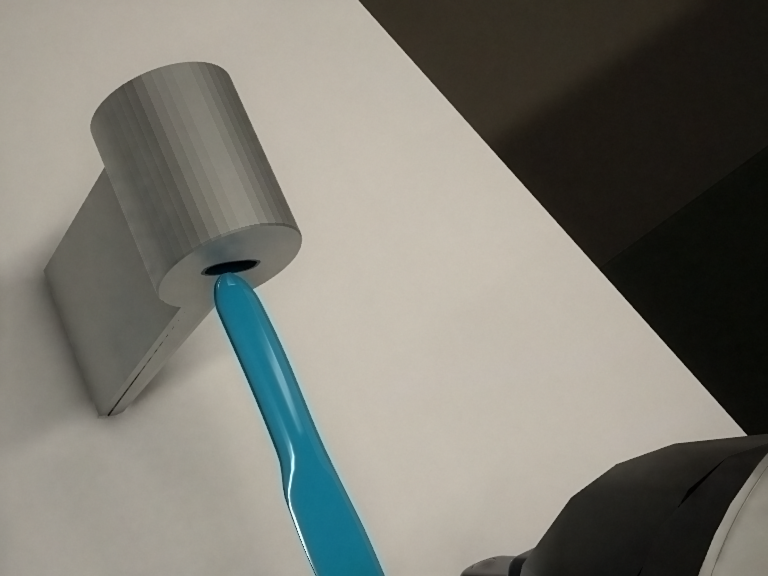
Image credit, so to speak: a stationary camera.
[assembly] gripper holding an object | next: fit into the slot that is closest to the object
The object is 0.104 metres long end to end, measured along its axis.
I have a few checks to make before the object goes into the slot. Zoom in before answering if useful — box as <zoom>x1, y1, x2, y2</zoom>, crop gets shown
<zoom>120, 200, 350, 430</zoom>
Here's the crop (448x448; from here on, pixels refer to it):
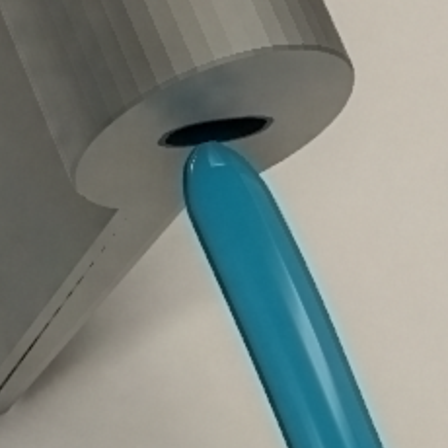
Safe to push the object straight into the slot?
No. Swing the object's tail end 7 deg nearer to the camera, pivoting on its leading end. Shift the object 2 mm to the right and 2 mm further from the camera. Then push it straight in.
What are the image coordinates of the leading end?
(204, 145)
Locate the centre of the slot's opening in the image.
(216, 131)
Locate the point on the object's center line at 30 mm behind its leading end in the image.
(303, 373)
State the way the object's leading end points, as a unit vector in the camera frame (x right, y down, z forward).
[-0.40, -0.88, 0.23]
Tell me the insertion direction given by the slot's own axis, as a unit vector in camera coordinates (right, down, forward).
[-0.40, -0.85, 0.35]
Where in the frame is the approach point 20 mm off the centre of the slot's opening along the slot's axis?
(278, 276)
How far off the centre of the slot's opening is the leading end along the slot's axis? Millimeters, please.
2 mm
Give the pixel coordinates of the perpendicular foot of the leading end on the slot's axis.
(222, 145)
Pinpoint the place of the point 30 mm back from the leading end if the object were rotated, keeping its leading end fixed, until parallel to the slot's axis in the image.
(299, 366)
